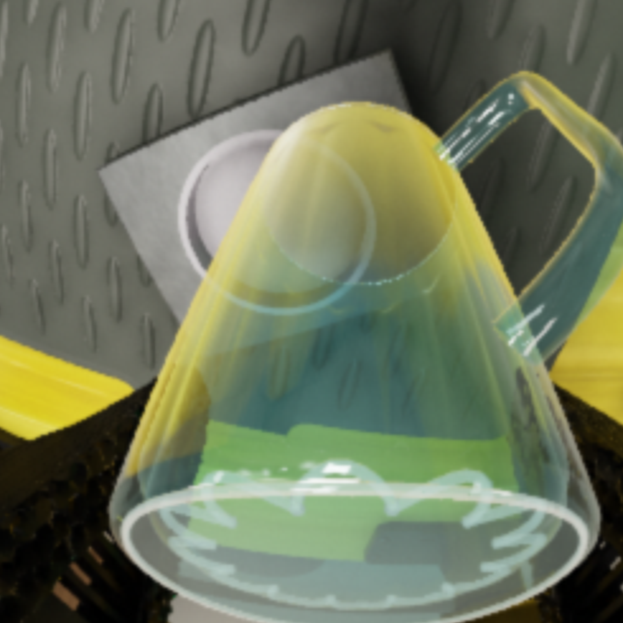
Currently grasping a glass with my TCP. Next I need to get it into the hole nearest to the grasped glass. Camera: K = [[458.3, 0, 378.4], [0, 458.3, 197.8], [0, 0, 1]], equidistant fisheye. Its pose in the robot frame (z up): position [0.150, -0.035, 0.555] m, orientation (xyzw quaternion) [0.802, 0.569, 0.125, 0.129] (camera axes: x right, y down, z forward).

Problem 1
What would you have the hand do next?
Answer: Tilt the glass's rear end 4.0 degrees toward the viewer, pivoting on its leading end. Move the glass 30.3 mm to the left and 23.4 mm away from the viewer. Then guide it straight in.

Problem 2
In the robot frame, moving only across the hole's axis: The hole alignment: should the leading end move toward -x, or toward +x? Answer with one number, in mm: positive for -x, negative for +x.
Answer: -3.8

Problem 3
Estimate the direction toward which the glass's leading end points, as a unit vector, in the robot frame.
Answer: [-0.06, 0.04, -1.00]

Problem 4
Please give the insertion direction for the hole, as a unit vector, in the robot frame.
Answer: [0.00, 0.00, -1.00]

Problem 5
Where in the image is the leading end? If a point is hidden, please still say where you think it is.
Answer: [358, 202]

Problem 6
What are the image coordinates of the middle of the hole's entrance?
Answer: [274, 230]

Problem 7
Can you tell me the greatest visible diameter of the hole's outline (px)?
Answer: 184

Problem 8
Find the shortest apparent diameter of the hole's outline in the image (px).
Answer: 166

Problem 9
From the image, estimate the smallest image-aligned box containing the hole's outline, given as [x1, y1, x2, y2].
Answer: [186, 139, 367, 308]

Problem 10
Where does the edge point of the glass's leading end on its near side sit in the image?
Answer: [382, 104]

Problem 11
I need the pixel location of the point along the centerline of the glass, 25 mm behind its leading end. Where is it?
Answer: [357, 234]

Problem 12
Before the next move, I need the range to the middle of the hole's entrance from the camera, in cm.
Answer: 19.0 cm

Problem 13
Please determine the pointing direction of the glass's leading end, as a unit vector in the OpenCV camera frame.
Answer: [-0.03, -0.41, 0.91]

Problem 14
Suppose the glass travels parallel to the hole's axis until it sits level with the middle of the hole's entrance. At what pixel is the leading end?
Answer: [358, 192]
